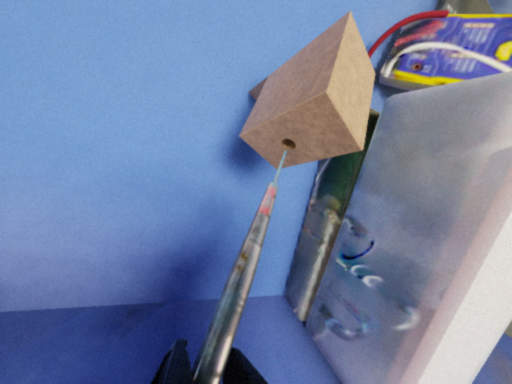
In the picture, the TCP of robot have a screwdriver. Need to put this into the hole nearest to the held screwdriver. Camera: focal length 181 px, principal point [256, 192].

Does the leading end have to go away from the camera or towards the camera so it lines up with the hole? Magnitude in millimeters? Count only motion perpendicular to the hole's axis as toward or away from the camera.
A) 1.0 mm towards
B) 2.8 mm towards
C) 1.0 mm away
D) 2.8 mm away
B
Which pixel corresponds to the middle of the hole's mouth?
[288, 144]
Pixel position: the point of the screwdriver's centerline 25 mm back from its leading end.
[269, 196]
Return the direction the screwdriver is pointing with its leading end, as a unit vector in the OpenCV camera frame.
[0.34, -0.86, 0.37]
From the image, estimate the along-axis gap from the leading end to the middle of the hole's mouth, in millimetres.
2.3
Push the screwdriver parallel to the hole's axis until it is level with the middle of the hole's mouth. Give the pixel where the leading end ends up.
[287, 147]
